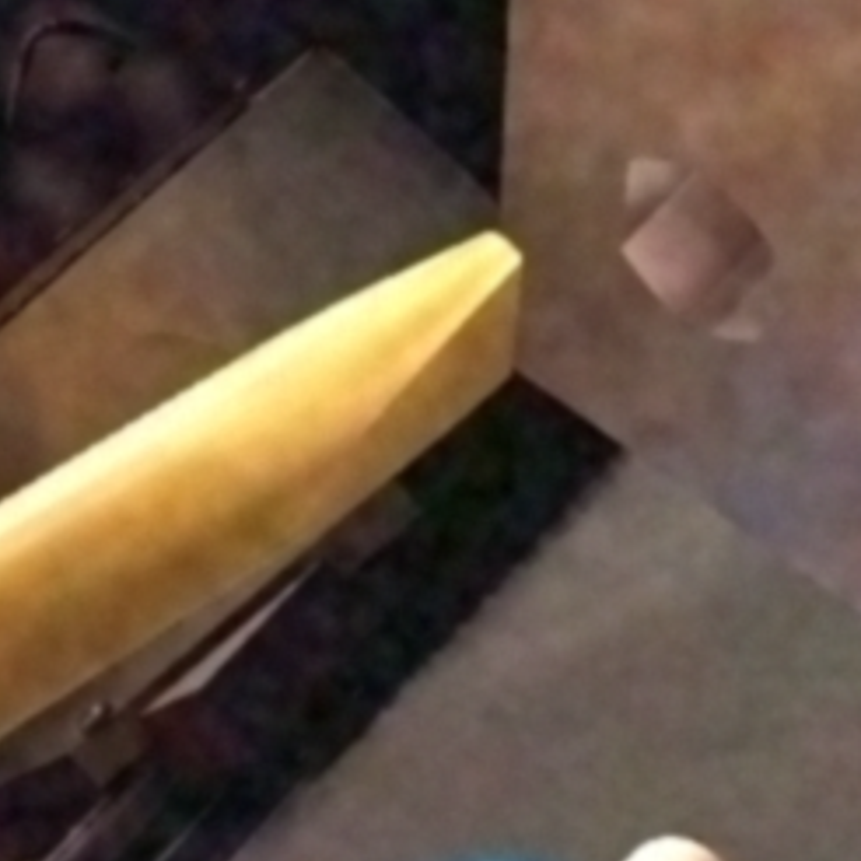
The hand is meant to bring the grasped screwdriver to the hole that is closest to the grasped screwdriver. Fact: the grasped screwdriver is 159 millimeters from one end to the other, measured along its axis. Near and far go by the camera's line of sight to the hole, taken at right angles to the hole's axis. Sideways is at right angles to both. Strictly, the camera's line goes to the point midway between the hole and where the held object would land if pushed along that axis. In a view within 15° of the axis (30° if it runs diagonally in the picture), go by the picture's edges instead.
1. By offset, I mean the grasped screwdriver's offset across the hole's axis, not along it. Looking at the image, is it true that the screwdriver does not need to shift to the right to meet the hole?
No
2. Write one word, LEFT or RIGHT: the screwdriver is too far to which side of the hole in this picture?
LEFT
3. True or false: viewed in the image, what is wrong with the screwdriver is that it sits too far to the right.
False
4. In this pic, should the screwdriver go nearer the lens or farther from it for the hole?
Nearer
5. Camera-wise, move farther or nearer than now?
Nearer
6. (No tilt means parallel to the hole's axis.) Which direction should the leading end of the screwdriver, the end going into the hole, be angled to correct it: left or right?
left
